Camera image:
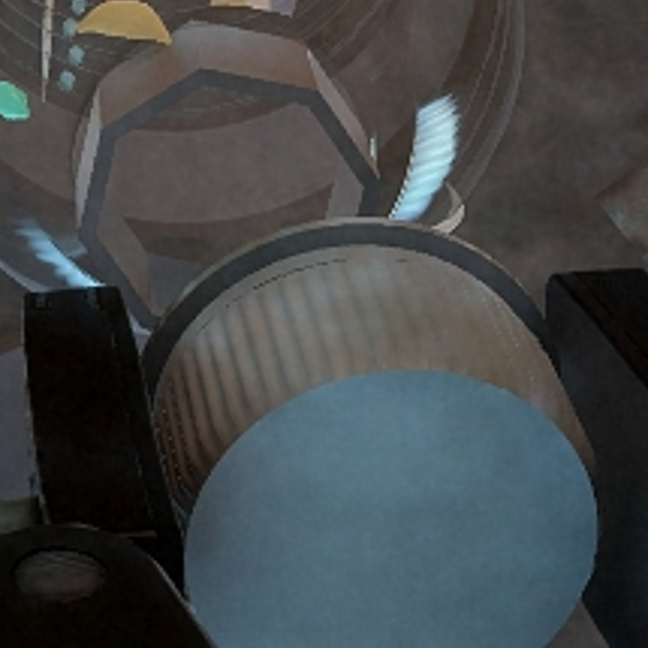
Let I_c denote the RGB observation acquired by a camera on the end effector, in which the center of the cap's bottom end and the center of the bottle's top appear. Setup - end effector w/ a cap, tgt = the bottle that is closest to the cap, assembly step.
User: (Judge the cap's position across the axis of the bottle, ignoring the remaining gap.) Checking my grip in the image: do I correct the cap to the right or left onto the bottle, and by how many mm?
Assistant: Left, 5.3 mm
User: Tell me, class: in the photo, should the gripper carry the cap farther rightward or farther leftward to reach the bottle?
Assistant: It should carry it farther leftward.
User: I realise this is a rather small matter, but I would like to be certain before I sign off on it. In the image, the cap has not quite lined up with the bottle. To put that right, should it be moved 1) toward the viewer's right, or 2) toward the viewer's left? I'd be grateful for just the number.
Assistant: 2
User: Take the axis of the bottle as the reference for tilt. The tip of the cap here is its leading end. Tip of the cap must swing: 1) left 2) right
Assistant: 2
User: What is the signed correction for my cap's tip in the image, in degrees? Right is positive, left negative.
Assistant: 3°
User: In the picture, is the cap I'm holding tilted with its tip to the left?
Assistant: Yes
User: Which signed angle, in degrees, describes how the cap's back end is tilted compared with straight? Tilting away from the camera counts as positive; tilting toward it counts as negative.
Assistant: +7°
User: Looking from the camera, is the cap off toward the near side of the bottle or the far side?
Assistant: Far side
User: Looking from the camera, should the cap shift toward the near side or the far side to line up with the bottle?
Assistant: Near side
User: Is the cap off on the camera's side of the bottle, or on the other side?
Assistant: the other side
